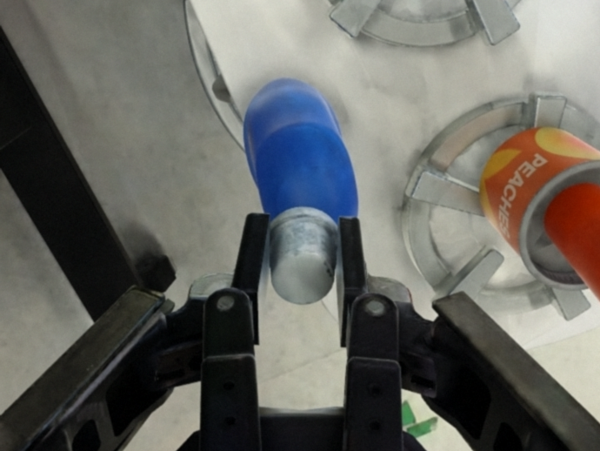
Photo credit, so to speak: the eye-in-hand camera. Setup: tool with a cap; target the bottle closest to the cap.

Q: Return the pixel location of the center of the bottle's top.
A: (315, 215)

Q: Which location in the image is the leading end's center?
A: (303, 240)

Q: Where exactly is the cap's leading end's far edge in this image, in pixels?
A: (312, 272)

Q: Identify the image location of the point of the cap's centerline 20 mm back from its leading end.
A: (302, 271)

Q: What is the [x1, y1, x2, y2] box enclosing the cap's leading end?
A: [264, 206, 340, 273]

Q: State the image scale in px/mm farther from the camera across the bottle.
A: 2.4

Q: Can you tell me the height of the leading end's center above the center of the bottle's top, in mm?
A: 30.3 mm

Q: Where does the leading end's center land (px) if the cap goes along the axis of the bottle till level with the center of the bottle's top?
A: (295, 209)

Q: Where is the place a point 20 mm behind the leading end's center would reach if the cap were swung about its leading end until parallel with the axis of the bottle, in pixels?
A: (308, 265)

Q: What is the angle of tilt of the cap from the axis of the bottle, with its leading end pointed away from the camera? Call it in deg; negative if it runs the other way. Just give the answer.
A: -4.3

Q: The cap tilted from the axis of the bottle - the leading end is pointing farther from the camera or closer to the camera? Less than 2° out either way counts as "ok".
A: Closer

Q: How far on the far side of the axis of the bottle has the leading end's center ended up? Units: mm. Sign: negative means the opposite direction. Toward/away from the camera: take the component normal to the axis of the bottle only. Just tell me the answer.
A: -4.4

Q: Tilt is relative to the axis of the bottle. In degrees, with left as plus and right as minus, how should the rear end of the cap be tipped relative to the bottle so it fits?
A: -6.5°
